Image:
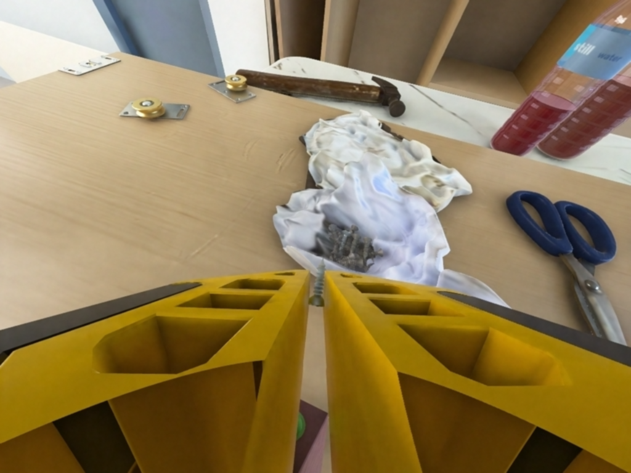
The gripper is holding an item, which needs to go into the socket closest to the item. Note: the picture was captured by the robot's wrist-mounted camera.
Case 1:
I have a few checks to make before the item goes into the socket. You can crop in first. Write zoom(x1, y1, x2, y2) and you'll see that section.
zoom(150, 203, 420, 473)
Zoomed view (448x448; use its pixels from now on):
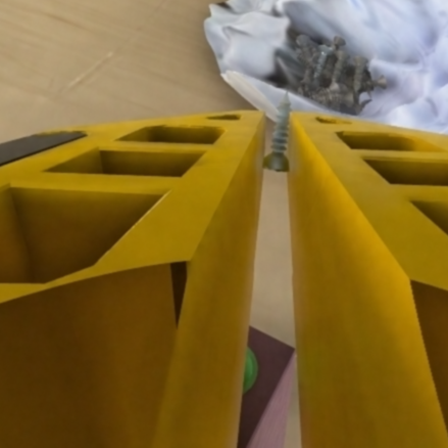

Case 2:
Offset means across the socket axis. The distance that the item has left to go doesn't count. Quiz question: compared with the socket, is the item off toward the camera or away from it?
Away from it

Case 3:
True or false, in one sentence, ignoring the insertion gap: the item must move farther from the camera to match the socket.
False, it must not move farther from the camera.
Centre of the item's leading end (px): (275, 169)
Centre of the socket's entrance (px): (222, 364)
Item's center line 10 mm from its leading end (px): (282, 121)
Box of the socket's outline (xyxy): [191, 340, 252, 393]
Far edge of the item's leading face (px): (275, 165)
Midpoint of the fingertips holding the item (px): (276, 138)
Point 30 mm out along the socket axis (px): (247, 192)
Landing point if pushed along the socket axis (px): (251, 337)
